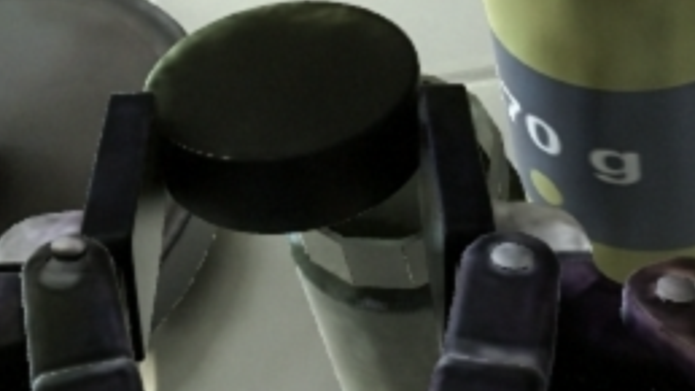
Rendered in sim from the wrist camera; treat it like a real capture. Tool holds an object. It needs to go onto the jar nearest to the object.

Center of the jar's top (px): (388, 155)
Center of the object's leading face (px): (293, 145)
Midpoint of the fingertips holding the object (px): (286, 135)
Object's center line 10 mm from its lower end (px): (282, 95)
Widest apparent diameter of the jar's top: 224 px
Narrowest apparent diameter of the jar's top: 170 px
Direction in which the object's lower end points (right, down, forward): [0.21, 0.85, 0.47]
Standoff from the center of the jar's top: 13 mm
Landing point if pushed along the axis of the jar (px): (310, 196)
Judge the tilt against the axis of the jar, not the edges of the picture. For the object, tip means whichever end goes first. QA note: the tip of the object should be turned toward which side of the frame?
Right
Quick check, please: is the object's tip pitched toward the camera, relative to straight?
Yes
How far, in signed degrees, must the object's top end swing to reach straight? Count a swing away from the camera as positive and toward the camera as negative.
-10°
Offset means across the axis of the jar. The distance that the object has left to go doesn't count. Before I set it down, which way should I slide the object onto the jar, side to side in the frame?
Right
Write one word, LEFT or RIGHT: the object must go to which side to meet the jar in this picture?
RIGHT
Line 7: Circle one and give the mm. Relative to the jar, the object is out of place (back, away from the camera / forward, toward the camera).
Forward, toward the camera, 4 mm
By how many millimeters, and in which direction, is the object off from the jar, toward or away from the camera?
4 mm toward the camera
